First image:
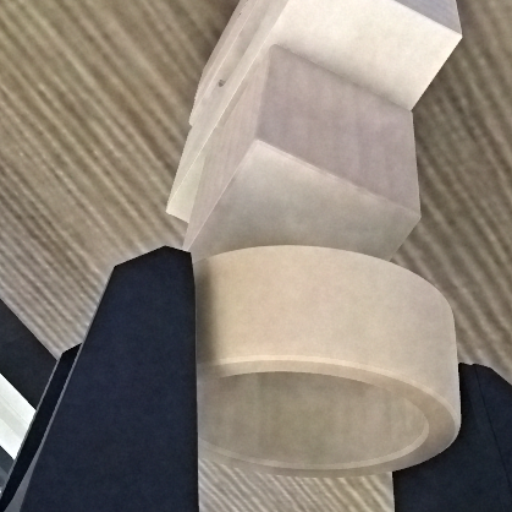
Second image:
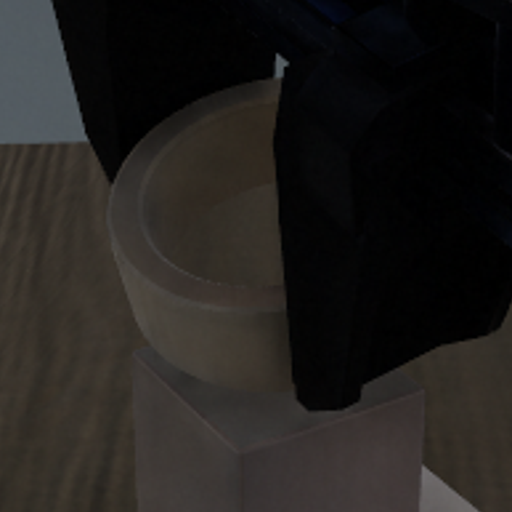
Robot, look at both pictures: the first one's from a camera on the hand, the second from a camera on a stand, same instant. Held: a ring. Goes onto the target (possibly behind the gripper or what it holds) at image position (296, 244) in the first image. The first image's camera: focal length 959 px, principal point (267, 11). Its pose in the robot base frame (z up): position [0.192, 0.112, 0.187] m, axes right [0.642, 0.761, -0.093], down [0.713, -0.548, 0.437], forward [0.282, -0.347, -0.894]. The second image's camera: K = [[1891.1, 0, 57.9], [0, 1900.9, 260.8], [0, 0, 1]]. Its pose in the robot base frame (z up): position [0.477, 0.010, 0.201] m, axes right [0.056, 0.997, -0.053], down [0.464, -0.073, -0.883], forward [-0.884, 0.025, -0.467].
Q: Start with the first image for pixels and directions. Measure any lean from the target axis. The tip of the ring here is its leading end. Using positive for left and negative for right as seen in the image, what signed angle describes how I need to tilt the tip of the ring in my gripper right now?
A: -2.3°
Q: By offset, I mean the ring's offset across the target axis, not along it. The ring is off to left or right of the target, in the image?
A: Right
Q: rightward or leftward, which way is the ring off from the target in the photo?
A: rightward
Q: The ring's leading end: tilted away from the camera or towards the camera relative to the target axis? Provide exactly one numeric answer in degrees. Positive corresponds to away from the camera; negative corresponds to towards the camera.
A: -20.3
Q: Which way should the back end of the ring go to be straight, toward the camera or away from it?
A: Toward the camera, by 20.3°.
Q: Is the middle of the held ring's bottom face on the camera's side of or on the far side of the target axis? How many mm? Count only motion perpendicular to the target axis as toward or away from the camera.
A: 0 mm
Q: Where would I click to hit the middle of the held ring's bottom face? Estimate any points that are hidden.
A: (303, 319)
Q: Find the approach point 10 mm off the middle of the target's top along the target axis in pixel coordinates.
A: (292, 289)
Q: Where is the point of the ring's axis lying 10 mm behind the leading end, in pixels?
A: (300, 390)
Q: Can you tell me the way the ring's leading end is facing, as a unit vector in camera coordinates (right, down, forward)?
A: [0.07, -0.72, 0.69]
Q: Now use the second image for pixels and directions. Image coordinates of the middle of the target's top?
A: (275, 368)
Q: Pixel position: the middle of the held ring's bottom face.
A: (288, 267)
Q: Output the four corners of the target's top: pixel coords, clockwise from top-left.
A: (127, 349), (307, 294), (431, 387), (237, 452)
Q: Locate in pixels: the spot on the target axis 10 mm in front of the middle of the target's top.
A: (275, 302)
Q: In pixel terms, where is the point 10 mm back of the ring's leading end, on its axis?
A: (275, 212)
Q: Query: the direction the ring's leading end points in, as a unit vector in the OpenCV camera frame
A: [0.24, 0.68, 0.69]
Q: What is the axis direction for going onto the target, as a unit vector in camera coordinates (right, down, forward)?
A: [0.05, 0.88, 0.47]
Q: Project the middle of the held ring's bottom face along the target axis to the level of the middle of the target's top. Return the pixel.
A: (288, 373)
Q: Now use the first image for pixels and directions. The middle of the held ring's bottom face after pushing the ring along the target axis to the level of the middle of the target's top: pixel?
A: (309, 246)
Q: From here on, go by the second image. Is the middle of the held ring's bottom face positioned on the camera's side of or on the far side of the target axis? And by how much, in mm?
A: Camera's side, 1 mm
